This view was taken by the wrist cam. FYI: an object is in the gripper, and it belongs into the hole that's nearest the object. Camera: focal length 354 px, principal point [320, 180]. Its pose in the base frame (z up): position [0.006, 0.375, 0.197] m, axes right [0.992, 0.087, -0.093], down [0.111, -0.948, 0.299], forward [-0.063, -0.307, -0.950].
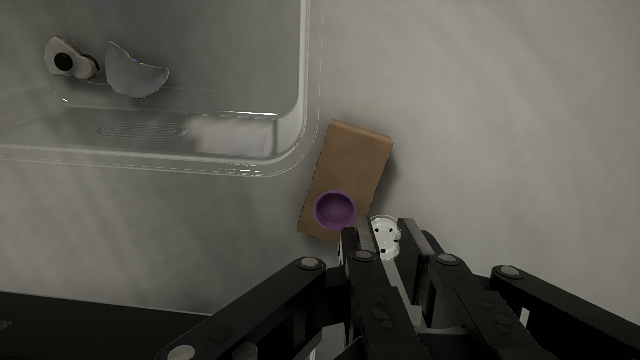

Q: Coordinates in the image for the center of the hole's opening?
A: [334, 210]
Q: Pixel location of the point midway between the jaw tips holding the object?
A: [381, 237]
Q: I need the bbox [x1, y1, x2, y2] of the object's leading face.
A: [361, 214, 402, 252]
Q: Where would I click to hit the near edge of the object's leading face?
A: [382, 213]
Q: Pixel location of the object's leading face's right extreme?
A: [402, 233]
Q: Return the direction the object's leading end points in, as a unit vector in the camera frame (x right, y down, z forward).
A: [0.09, -0.19, 0.98]
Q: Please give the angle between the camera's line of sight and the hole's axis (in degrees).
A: 22.6
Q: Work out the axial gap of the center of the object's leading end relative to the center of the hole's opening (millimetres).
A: 24.5
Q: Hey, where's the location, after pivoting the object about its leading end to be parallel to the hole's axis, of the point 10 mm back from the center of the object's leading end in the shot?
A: [383, 243]
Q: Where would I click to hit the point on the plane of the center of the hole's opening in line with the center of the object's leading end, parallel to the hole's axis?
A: [378, 213]
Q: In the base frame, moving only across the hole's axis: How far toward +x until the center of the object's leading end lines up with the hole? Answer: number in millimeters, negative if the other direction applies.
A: -23.9
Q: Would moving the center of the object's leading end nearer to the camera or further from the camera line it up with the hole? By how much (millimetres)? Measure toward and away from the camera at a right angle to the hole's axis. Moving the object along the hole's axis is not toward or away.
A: 1.6 mm nearer
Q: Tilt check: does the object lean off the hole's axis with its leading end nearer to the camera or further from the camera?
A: Further
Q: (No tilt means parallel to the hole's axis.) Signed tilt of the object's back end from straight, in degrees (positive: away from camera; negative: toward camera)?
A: -6.5°
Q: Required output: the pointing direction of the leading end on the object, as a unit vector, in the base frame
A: [0.01, -0.11, -0.99]
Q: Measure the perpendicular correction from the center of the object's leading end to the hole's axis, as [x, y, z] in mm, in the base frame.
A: [-23.9, -1.5, 0.0]
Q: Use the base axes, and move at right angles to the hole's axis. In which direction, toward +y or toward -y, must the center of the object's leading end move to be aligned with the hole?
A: -y
